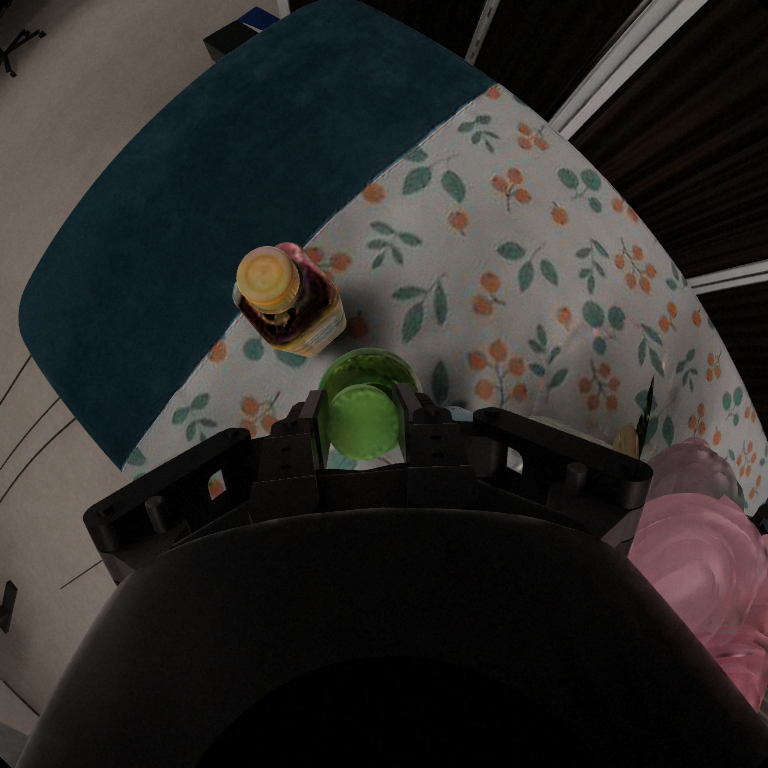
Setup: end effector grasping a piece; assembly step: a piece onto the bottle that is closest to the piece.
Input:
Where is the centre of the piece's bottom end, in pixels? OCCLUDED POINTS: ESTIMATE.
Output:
(361, 418)

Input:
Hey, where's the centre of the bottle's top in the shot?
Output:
(373, 412)

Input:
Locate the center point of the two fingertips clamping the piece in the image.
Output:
(361, 413)

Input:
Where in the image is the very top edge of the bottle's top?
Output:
(373, 383)

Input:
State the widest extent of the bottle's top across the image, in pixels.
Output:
58

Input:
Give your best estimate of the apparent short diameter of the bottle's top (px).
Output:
57

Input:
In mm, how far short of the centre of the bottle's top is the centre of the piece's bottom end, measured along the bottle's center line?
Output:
Can't tell exactly when looking along the axis: probably 5 to 22 mm. A look from the side would settle it.

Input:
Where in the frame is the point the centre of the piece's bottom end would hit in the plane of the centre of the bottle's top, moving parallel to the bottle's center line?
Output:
(361, 415)

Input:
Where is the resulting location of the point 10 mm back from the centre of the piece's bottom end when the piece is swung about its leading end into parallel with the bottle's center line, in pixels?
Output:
(361, 421)

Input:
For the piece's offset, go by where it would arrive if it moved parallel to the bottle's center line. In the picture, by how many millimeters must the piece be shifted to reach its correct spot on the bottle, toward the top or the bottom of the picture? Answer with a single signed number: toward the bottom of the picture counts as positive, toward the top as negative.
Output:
-1 mm

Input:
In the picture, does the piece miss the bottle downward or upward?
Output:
It misses downward in the picture.

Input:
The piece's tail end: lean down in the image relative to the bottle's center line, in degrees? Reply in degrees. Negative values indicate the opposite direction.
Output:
1
